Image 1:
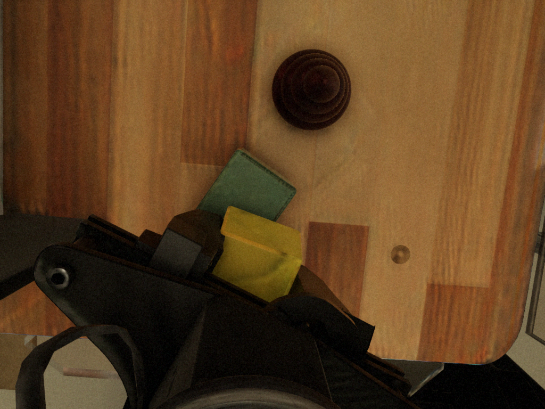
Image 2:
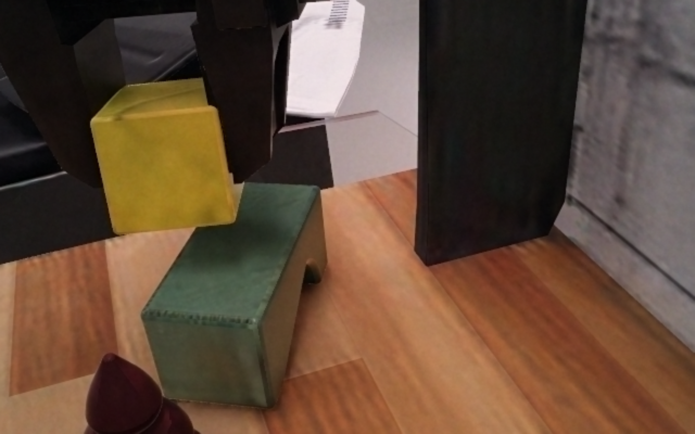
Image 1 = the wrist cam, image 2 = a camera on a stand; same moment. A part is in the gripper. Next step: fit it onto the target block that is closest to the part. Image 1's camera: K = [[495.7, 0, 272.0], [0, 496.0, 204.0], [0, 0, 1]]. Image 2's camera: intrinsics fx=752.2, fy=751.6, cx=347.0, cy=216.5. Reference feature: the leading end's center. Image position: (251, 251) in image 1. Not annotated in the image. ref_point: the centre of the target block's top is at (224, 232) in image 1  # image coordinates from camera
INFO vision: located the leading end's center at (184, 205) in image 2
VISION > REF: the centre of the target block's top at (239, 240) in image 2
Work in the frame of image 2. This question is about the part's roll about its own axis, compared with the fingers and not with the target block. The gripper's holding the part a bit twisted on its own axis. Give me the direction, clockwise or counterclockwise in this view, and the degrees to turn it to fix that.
Clockwise, 8°
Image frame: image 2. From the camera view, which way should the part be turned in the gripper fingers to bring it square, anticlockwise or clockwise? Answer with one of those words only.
clockwise
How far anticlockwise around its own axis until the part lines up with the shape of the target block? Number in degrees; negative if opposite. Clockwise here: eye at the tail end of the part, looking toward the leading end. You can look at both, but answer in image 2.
-14
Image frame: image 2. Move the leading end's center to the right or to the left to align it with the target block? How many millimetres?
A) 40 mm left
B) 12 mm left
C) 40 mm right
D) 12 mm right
D
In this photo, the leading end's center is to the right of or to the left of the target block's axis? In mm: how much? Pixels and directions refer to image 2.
Left, 12 mm
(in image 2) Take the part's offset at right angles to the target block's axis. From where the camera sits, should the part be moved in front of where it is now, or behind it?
in front
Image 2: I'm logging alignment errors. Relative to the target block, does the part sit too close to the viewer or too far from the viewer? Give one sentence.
It sits too far from the viewer.
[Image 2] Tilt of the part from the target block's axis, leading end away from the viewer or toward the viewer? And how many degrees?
Toward, 8°
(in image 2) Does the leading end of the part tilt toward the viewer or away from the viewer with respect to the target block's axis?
Toward
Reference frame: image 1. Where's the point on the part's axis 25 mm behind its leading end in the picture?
(248, 280)
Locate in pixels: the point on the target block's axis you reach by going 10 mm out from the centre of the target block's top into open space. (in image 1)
(222, 237)
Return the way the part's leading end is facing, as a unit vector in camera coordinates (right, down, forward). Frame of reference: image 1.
[0.00, -0.29, 0.96]
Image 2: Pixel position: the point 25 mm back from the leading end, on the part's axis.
(165, 110)
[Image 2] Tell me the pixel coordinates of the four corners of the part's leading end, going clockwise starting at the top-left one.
(140, 189), (246, 178), (236, 224), (113, 236)
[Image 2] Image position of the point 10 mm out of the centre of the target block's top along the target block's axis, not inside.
(233, 208)
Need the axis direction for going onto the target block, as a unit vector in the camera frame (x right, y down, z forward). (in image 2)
[0.07, 0.84, 0.54]
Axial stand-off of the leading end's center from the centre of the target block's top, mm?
12 mm
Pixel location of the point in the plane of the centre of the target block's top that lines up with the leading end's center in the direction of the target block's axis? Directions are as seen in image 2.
(193, 243)
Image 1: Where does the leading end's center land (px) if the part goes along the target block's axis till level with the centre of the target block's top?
(252, 244)
